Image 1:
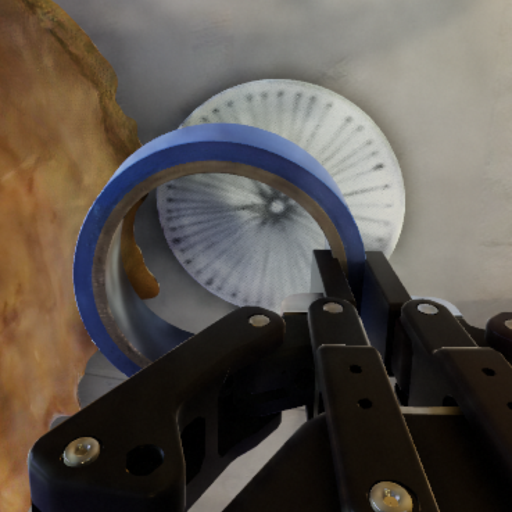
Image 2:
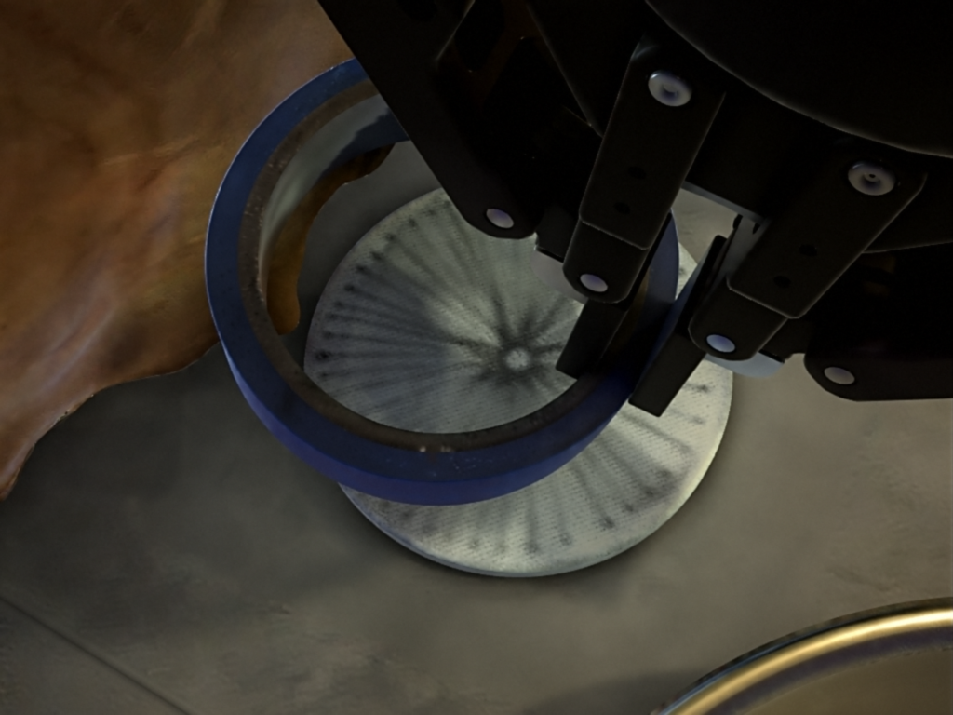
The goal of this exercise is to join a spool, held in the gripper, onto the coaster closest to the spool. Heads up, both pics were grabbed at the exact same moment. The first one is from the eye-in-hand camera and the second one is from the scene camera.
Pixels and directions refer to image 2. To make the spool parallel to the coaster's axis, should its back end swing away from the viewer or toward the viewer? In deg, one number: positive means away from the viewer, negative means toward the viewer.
4
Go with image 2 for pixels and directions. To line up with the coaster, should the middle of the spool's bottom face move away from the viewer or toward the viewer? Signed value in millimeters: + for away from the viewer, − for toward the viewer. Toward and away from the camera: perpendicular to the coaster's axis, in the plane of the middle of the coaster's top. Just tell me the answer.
-3.4
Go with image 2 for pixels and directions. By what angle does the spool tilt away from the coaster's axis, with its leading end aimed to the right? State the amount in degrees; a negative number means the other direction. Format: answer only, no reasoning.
-6
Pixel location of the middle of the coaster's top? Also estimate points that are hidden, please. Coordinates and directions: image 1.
(276, 206)
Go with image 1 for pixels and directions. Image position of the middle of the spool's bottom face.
(223, 250)
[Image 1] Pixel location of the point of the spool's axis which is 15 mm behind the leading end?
(220, 271)
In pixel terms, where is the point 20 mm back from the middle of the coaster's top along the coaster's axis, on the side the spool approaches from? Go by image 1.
(272, 225)
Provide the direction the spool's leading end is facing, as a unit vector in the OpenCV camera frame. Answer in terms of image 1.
[0.00, -0.30, 0.95]
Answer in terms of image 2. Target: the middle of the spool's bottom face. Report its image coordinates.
(438, 291)
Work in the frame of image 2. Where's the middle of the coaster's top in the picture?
(517, 358)
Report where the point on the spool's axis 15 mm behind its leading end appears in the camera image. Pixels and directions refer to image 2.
(442, 264)
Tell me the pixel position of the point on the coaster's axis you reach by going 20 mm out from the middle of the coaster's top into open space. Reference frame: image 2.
(517, 325)
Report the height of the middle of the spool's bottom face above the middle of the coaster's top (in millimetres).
33.4
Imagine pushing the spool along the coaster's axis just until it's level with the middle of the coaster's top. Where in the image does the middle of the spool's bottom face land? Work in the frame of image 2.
(447, 350)
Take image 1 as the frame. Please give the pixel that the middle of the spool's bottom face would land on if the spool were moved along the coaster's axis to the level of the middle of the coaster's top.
(238, 215)
